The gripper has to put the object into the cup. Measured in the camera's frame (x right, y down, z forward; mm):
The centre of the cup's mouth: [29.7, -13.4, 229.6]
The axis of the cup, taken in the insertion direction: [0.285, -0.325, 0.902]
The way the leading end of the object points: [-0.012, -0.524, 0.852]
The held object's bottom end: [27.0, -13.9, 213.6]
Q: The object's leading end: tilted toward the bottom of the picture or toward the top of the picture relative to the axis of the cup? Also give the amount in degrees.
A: Up, 12 degrees
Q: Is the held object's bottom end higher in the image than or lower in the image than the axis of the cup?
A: Higher
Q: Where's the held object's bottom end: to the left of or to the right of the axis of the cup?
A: Right
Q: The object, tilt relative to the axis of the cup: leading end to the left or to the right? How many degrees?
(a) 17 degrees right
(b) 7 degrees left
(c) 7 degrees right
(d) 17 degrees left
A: d
